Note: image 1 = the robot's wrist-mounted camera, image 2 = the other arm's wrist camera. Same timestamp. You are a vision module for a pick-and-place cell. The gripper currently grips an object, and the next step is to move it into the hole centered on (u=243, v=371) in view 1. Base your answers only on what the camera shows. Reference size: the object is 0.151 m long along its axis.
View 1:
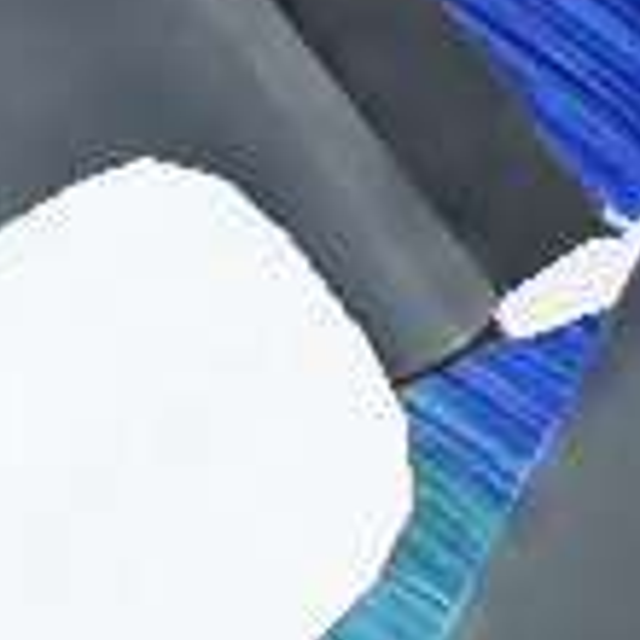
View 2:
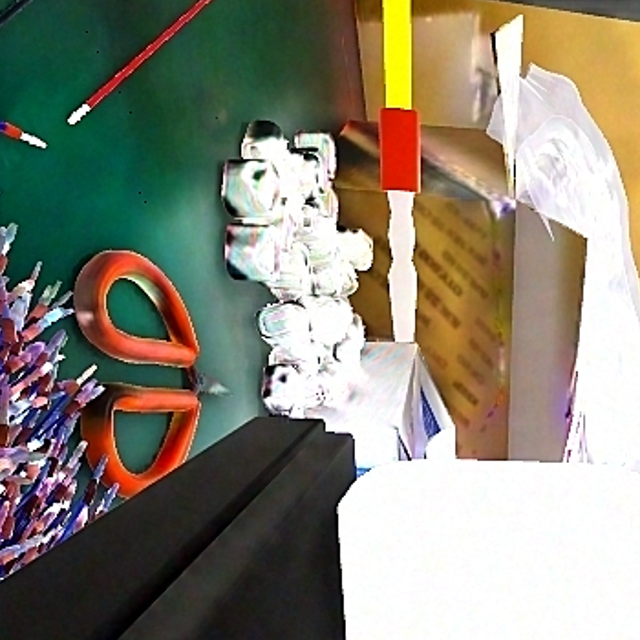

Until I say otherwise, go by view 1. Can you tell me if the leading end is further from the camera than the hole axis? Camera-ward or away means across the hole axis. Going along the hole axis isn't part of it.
Yes

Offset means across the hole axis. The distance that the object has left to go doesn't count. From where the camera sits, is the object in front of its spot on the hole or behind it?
behind

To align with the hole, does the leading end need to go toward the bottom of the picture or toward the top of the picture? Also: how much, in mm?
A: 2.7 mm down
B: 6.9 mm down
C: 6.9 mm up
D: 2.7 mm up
D
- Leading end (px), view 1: [514, 317]
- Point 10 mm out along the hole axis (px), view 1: [397, 292]
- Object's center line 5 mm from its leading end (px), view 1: [600, 273]
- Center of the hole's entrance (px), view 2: [418, 489]
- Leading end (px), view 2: [404, 341]
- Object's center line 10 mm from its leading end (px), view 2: [401, 217]
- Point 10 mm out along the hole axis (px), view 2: [415, 379]
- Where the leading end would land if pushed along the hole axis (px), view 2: [408, 477]
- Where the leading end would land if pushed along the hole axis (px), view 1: [311, 416]
